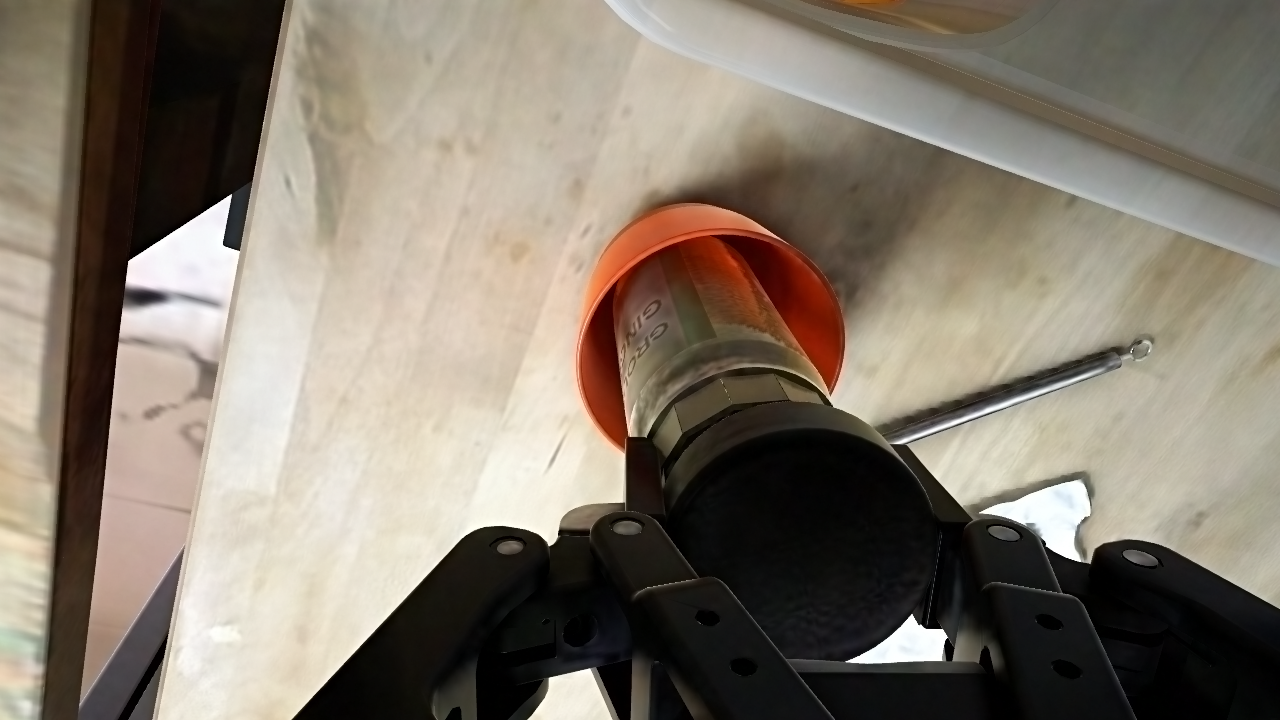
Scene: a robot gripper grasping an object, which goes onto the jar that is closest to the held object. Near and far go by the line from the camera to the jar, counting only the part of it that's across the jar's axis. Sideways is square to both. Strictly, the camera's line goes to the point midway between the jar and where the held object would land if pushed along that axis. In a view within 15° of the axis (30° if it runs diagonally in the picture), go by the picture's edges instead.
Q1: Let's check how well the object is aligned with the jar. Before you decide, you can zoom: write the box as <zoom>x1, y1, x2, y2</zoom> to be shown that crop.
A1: <zoom>510, 260, 970, 720</zoom>
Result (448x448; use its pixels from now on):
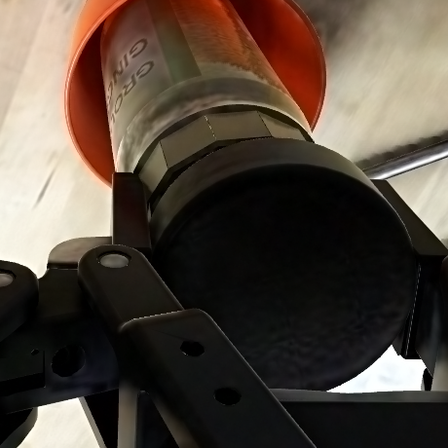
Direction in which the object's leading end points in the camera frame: [-0.02, -0.29, 0.96]
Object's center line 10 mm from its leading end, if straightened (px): (281, 284)
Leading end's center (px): (266, 250)
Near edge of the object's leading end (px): (221, 144)
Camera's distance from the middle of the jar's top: 15.8 cm
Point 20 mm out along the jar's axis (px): (266, 287)
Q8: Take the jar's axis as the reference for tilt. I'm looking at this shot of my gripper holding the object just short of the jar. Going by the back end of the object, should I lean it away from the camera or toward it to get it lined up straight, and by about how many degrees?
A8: Away from the camera, 11°
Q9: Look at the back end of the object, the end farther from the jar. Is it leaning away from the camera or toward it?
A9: Toward it
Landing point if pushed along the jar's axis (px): (252, 219)
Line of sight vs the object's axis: 31 degrees
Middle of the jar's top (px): (239, 223)
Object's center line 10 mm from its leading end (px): (277, 277)
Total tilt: 11 degrees
